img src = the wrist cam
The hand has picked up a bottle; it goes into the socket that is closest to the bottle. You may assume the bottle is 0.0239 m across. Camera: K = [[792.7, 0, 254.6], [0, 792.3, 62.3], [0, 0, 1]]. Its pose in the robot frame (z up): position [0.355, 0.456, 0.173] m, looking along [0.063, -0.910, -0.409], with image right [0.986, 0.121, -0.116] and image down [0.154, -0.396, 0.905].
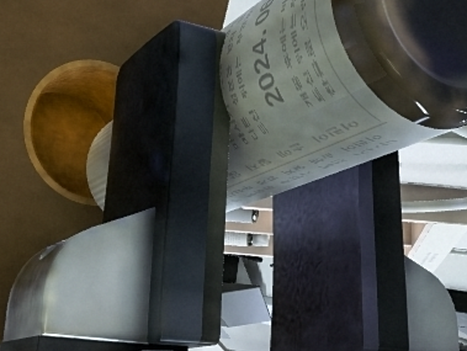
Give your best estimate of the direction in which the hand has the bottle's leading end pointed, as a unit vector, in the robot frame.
[-0.41, -0.91, 0.03]
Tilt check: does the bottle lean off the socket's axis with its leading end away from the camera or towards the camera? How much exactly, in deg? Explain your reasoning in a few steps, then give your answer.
Leading end at [140, 172]
50 mm back along its center line: [295, 88]
If it were straight, that would be at [310, 106]
The difference has a component of 6.2 px towards the camera
At about 5.79 px/mm, that's 6.2 / 5.79 = 1.1 mm
Its rear end leans asin(1.1 / 50) = 1° that way, so its leading end points away from the camera
Answer: away, 1°
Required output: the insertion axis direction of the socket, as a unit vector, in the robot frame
[-0.46, -0.89, 0.00]
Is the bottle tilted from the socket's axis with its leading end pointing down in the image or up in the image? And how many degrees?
down, 3°
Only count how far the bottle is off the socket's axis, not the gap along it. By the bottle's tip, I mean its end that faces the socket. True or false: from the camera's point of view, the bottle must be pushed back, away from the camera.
False
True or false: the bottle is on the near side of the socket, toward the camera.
False
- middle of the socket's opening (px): [97, 130]
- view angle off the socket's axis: 27°
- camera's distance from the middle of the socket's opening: 14.8 cm
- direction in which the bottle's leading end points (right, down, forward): [-0.52, 0.33, 0.79]
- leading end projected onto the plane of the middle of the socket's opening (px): [130, 176]
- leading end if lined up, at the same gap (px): [106, 125]
